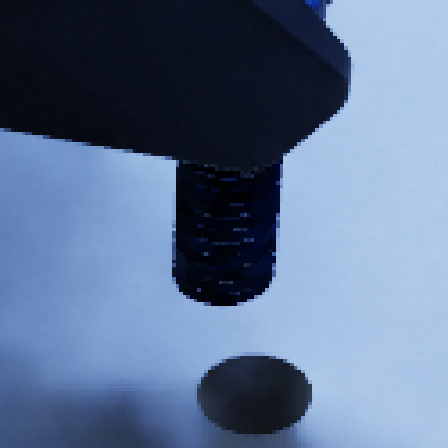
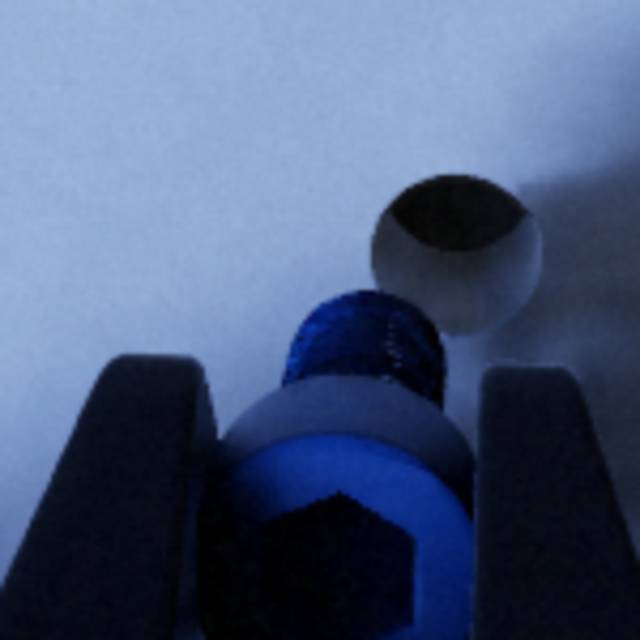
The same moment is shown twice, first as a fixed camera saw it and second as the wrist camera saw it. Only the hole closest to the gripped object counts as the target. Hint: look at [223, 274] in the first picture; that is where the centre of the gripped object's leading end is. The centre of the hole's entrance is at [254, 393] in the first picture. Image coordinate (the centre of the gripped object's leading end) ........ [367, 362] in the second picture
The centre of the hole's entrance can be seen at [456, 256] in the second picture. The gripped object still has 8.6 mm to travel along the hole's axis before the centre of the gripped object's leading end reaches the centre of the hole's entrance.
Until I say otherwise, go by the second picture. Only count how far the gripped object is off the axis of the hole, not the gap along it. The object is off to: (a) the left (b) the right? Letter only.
a
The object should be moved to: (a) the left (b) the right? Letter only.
b
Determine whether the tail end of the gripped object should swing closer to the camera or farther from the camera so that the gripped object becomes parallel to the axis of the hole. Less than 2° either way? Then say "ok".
Farther
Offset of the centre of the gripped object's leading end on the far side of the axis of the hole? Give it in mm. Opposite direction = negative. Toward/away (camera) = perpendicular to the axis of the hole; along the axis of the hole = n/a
3
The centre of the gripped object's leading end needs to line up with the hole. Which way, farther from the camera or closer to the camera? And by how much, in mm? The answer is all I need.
3 mm closer
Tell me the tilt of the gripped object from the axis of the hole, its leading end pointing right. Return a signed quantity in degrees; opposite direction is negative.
0.7
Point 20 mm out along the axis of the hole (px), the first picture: [254, 202]
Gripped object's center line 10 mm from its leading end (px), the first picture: [228, 177]
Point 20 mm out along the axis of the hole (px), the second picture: [452, 393]
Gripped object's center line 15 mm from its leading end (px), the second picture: [351, 464]
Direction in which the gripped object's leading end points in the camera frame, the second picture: [0.04, -0.28, 0.96]
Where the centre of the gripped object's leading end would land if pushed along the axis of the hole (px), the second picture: [373, 305]
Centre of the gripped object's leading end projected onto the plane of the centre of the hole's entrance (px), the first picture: [224, 353]
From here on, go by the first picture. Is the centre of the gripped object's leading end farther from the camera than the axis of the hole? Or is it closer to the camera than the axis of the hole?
Farther
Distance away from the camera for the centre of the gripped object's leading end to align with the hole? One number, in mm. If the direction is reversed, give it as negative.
-5
